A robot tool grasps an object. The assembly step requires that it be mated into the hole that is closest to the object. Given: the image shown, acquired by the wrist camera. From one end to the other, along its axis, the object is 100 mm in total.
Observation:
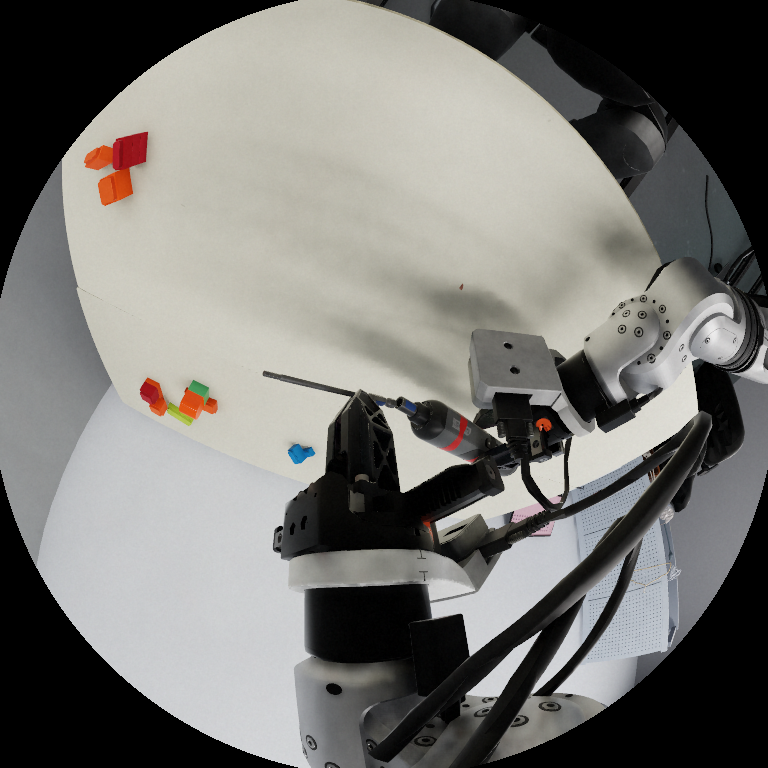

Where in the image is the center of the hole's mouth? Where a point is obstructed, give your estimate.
(398, 402)
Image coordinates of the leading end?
(394, 403)
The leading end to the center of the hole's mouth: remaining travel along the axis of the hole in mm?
3.3 mm
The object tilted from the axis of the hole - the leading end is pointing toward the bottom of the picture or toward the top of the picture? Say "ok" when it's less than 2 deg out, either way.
Up
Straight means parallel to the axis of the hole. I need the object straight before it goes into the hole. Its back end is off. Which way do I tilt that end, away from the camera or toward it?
Away from the camera.
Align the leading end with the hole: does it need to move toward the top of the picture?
Yes
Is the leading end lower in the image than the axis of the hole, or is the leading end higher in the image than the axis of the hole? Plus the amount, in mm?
2.7 mm lower
